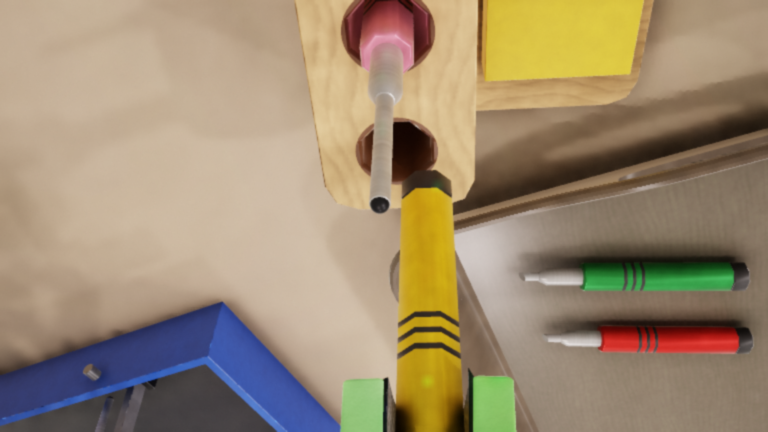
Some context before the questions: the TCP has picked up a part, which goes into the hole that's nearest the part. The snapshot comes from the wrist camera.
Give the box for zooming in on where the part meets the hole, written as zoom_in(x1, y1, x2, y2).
zoom_in(250, 0, 620, 370)
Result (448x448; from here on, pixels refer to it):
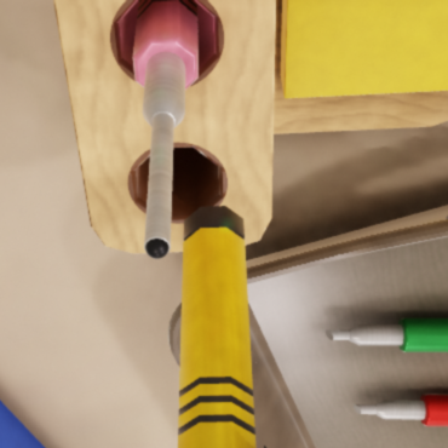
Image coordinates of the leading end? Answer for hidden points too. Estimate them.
[213, 226]
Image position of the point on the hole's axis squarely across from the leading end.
[176, 240]
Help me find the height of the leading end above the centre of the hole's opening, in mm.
21.2 mm
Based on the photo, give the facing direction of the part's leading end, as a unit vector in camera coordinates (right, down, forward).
[0.04, -0.69, 0.73]
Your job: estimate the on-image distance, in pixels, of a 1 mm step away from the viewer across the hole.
3.3
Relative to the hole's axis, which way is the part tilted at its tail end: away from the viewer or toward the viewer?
away
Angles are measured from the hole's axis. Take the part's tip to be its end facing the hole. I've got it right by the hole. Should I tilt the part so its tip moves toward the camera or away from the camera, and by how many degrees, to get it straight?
Tip away from the camera, 2°
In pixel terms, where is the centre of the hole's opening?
[177, 184]
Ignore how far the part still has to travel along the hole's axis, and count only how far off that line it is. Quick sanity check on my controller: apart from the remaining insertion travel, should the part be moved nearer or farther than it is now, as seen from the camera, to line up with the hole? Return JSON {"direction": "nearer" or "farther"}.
{"direction": "farther"}
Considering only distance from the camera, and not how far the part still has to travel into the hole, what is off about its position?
It is too close to the camera
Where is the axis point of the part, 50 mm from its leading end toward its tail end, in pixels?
[216, 411]
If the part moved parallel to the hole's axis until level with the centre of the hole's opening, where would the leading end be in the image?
[212, 170]
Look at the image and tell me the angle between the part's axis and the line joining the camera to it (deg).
41°
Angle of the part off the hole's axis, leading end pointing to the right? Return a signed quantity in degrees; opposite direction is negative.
+1
